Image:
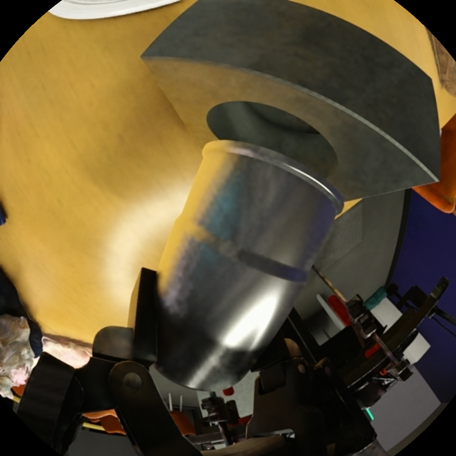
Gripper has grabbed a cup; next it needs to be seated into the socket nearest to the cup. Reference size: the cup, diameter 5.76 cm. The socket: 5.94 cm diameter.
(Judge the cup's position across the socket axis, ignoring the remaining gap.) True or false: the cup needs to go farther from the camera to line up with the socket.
True
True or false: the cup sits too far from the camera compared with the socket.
False
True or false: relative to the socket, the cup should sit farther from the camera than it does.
True
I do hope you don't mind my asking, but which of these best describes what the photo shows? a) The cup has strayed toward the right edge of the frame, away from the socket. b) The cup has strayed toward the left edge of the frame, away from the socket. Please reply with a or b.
a
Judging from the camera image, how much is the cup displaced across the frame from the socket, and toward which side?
6.2 mm toward the right
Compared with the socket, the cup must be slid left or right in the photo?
Left
